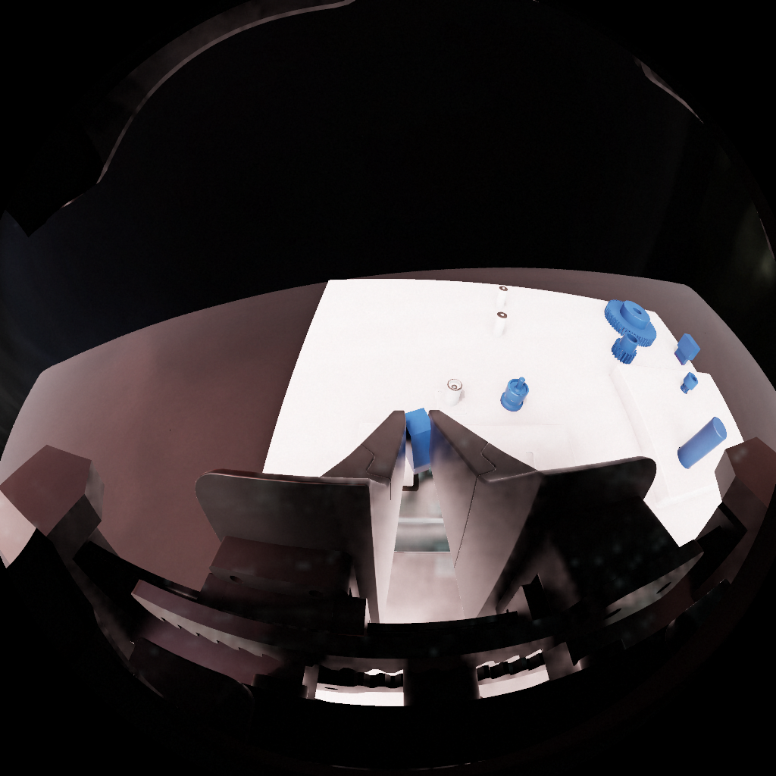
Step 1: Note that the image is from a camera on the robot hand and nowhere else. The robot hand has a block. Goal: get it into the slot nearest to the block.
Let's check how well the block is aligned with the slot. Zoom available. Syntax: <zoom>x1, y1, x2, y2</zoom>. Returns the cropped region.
<zoom>360, 400, 460, 500</zoom>
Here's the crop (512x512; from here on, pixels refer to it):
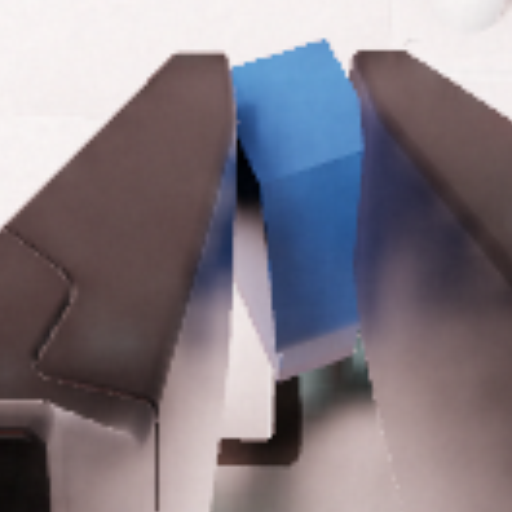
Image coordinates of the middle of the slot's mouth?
(234, 341)
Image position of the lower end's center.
(273, 276)
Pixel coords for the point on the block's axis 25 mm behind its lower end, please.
(293, 114)
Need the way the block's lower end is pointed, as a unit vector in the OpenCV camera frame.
[0.02, 0.64, 0.77]
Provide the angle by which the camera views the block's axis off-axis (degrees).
27 degrees
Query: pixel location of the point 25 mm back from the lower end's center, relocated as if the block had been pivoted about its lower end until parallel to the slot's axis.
(290, 118)
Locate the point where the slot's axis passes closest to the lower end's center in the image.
(239, 271)
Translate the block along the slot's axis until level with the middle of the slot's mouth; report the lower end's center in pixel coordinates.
(265, 345)
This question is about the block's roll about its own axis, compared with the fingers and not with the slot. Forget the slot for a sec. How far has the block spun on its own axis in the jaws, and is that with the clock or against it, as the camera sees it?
20 degrees against the clock
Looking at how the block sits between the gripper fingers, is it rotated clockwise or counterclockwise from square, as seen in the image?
Counterclockwise
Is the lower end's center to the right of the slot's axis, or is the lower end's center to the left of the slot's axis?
Right
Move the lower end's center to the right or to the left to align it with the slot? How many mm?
Left, 2.9 mm
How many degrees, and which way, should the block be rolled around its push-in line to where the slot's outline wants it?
23° clockwise.
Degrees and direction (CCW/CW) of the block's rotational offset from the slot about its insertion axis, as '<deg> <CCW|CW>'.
23 CCW
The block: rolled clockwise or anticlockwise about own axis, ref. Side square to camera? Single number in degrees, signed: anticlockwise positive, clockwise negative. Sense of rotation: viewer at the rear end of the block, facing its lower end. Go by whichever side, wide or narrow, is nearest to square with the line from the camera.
29
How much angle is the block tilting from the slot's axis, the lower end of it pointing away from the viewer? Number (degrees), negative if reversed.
-1
